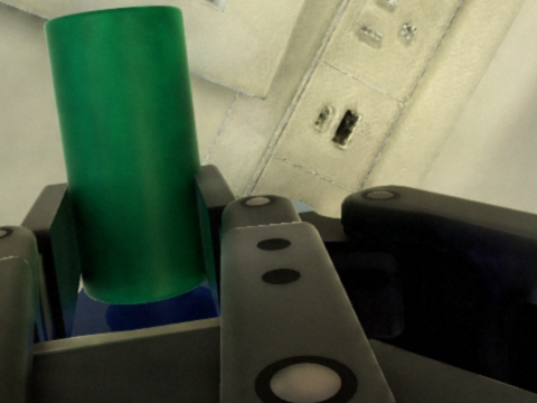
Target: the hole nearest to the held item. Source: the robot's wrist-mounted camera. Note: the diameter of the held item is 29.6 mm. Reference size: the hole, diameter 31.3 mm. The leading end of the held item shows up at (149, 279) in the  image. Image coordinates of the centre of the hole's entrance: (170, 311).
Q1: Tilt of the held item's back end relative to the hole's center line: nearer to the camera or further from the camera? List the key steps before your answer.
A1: If it were straight, the held item would be seen about 64° from end-on
It's seen about 71° from end-on
Its back end leans 71 - 64 = 7° further from the camera, so its leading end points nearer to the camera
So: further
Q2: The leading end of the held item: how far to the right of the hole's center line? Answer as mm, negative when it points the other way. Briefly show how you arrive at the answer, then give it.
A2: Leading end at (149, 279), hole at (170, 311)
Gap along the axis ≈ 11.2 mm
Pushed straight in, it lands at (149, 324)
Its miss has a component of 21.3 px to the left
Scale that way ≈ 4.22 px/mm
Offset = 21.3 / 4.22 = 5.0 mm
So: -5.0
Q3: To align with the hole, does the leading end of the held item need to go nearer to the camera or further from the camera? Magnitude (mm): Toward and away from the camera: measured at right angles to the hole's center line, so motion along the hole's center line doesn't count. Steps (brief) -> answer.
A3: Leading end at (149, 279), hole at (170, 311)
Gap along the axis ≈ 11.2 mm
Pushed straight in, it lands at (149, 324)
Its miss has a component of 11.8 px nearer to the camera
Scale that way ≈ 2.11 px/mm
Offset = 11.8 / 2.11 = 5.6 mm
So: further, 5.6 mm
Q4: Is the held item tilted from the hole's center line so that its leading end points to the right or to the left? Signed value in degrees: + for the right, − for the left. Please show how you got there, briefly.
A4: Leading end at (149, 279)
50 mm back along its center line: (119, 60)
If it were straight, that would be at (147, 59)
The difference has a component of 29.6 px to the left
At about 4.73 px/mm, that's 29.6 / 4.73 = 6.3 mm
Its back end leans asin(6.3 / 50) = 7° that way, so its leading end points to the right
So: 7
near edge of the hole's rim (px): (172, 347)
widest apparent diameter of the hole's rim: 129 px
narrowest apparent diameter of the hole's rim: 64 px
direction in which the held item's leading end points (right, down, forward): [0.12, 0.98, 0.14]
